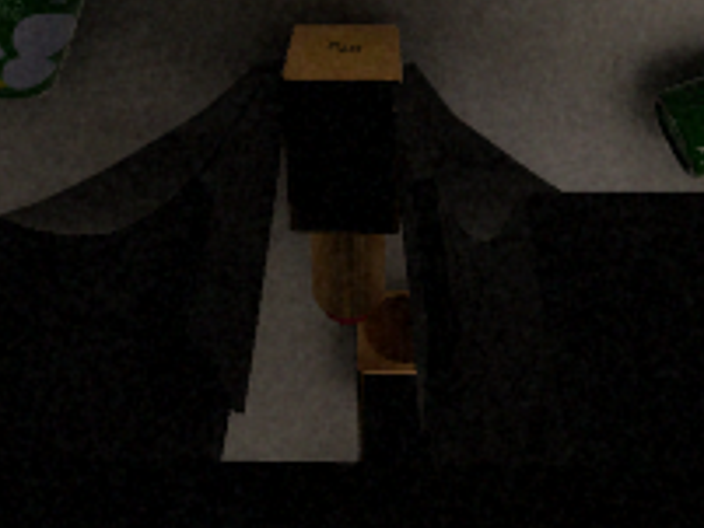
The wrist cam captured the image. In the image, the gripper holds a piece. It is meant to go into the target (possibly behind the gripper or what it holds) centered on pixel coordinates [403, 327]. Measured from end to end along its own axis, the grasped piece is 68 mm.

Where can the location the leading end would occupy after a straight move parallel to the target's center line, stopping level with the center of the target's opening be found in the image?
(349, 334)

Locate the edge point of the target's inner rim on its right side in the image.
(443, 327)

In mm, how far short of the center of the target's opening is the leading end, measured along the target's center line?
10 mm

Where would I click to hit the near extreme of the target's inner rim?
(405, 363)

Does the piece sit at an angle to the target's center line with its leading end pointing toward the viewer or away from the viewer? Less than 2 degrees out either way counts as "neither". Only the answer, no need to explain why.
neither

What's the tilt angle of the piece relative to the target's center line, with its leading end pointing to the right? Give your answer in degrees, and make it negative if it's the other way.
0

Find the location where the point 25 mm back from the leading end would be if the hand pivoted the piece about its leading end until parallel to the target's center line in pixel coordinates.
(346, 218)

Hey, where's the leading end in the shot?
(348, 303)

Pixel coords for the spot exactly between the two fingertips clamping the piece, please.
(344, 53)

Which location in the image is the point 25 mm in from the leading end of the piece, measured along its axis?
(347, 219)
